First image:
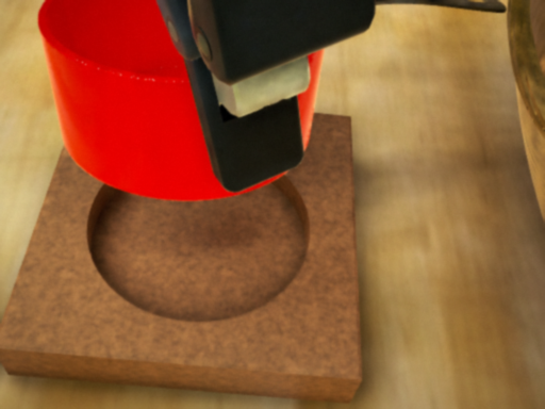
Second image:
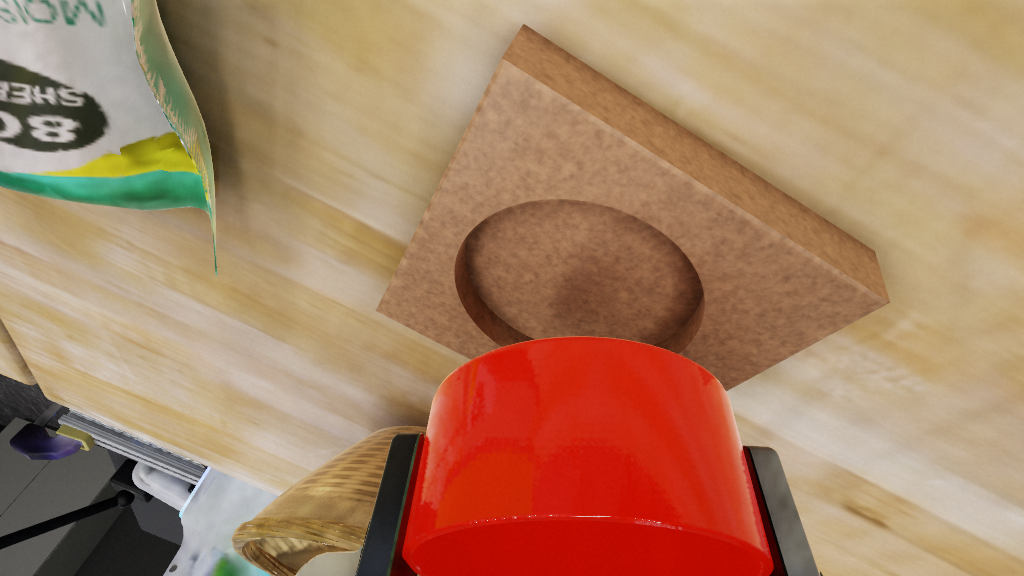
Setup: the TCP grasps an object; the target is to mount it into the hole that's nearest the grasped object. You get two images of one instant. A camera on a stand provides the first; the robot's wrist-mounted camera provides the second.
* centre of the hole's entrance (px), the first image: (200, 222)
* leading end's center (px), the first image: (188, 127)
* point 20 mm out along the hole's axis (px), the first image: (201, 184)
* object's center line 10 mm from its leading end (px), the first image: (188, 97)
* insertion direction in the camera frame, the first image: [-0.10, 0.61, 0.79]
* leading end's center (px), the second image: (576, 414)
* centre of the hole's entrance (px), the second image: (572, 301)
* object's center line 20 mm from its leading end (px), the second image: (579, 497)
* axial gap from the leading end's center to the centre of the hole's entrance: 37.6 mm
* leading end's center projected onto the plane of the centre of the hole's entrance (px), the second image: (599, 303)
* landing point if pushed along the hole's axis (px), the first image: (189, 205)

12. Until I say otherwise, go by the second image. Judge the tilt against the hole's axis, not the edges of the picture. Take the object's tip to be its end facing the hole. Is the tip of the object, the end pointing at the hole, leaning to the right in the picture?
No

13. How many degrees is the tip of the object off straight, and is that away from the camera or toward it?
3°, toward the camera

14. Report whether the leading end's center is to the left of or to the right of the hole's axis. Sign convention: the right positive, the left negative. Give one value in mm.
7.7

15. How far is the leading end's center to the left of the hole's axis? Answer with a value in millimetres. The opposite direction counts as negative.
-7.7

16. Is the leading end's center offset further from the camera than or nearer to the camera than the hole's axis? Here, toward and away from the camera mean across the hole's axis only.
nearer
